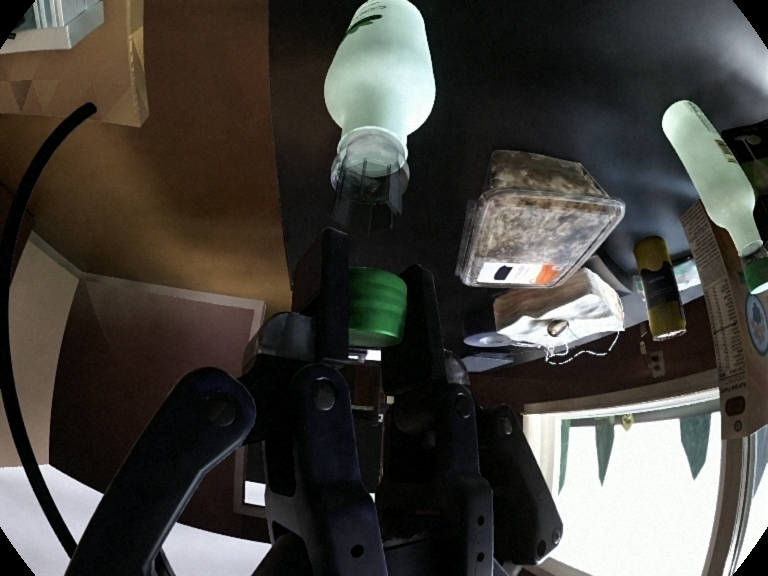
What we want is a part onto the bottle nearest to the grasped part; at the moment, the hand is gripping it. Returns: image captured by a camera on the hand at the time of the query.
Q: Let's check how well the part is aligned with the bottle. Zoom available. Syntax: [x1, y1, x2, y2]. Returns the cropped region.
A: [220, 130, 470, 380]
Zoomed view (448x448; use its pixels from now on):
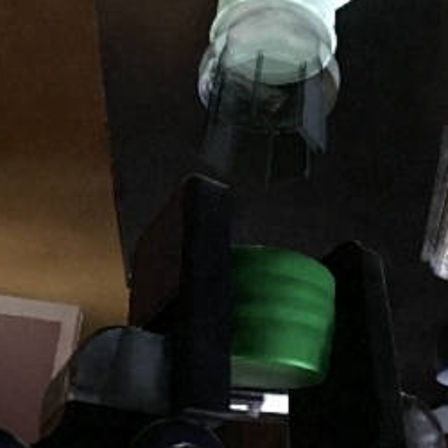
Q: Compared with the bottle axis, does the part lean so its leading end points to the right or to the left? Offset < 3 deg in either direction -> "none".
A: none
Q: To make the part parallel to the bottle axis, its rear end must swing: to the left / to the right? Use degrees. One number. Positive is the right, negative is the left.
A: 1
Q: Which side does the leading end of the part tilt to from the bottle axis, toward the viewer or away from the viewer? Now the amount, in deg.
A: toward, 2 deg
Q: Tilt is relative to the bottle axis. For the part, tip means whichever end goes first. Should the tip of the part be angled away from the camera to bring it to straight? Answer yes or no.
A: yes
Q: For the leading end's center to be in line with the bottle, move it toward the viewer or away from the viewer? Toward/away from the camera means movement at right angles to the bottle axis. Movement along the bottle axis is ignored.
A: toward
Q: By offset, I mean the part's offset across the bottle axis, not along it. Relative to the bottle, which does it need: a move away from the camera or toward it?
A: toward
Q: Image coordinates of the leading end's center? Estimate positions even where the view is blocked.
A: [260, 274]
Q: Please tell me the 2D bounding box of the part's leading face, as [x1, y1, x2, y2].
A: [186, 243, 335, 298]
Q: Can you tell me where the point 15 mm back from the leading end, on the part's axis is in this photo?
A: [251, 360]
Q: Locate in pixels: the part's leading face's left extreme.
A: [185, 266]
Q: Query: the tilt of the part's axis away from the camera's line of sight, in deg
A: 69 deg
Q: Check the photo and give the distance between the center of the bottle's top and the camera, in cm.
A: 9.3 cm
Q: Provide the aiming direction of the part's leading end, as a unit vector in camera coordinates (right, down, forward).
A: [0.08, -0.93, 0.35]
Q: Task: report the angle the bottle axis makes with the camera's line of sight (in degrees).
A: 54 deg
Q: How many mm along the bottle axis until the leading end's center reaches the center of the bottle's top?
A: 16.8 mm
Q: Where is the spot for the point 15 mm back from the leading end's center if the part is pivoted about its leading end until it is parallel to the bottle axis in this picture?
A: [252, 359]
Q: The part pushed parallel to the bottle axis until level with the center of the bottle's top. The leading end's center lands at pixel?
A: [267, 190]
